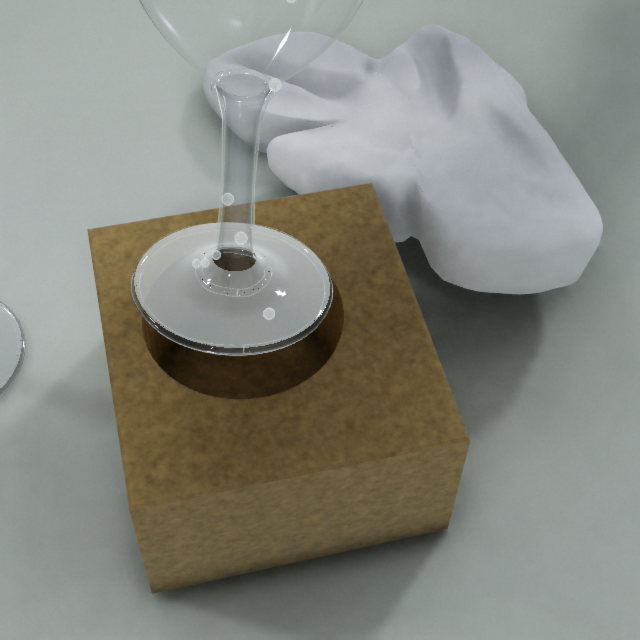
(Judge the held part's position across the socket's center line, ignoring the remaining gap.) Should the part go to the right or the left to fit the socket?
It should go to the right.
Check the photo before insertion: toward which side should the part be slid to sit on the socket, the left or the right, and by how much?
The right, 2 mm
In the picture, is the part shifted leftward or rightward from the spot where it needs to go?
It's shifted leftward.
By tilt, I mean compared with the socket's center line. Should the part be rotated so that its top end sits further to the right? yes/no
no
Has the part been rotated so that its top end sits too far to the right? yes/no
yes
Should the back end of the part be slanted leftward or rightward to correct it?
It should be slanted leftward.
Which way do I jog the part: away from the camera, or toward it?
toward
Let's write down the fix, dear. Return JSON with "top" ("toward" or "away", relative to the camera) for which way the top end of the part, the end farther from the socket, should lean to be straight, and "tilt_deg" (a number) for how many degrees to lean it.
{"top": "toward", "tilt_deg": 11}
